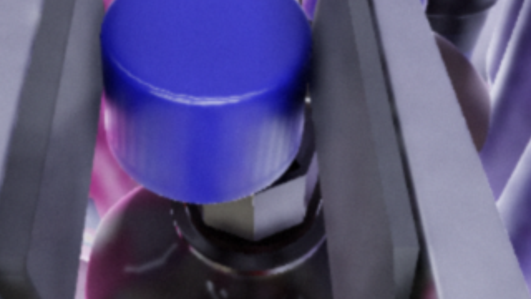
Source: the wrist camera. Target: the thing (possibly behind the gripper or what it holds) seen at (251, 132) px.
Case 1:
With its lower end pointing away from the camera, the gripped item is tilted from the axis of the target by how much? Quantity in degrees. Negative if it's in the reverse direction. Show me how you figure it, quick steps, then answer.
Lower end at x=204, y=120
10 mm back along its center line: x=206, y=72
If it were straight, that would be at x=200, y=74
The difference has a component of 1.3 px further from the camera
At about 5.46 px/mm, that's 1.3 / 5.46 = 0.2 mm
Its top leans asin(0.2 / 10) = 1° that way, so its lower end points nearer to the camera
Final answer: -1
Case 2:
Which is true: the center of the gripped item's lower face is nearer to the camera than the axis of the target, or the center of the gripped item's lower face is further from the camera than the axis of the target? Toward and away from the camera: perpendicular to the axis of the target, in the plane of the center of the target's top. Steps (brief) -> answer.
Lower end at x=204, y=120, target at x=251, y=132
Gap along the axis ≈ 10.4 mm
Pushed straight on, it lands at x=208, y=161
Its miss has a component of 27.0 px nearer to the camera
Scale that way ≈ 5.11 px/mm
Offset = 27.0 / 5.11 = 5.3 mm
Final answer: Nearer
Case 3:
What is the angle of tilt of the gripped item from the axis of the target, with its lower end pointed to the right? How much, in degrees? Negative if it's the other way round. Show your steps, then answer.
Lower end at x=204, y=120
10 mm back along its center line: x=206, y=72
If it were straight, that would be at x=200, y=74
The difference has a component of 5.9 px to the right
At about 7.39 px/mm, that's 5.9 / 7.39 = 0.8 mm
Its top leans asin(0.8 / 10) = 5° that way, so its lower end points to the left
Final answer: -5
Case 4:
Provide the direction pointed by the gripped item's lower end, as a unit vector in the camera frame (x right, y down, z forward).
[-0.04, 0.73, 0.68]
